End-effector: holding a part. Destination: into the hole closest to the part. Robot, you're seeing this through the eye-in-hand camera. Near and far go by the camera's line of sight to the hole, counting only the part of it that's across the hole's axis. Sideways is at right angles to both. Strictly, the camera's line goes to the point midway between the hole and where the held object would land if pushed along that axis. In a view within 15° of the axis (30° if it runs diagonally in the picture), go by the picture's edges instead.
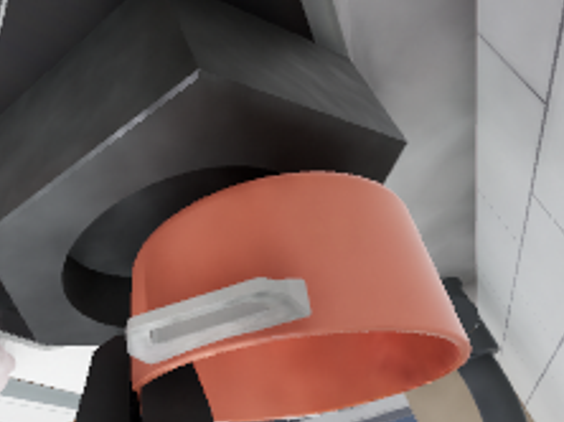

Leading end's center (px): (258, 255)
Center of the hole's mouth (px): (186, 266)
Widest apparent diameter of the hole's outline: 264 px
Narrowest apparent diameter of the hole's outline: 144 px
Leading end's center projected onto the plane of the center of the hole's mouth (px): (251, 238)
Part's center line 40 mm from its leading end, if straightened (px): (307, 372)

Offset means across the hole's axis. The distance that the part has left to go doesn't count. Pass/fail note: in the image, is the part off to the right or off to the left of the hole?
Off to the right

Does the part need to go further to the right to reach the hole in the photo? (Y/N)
N

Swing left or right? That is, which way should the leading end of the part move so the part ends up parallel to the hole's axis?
Left

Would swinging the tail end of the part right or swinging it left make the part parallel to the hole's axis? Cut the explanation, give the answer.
Right
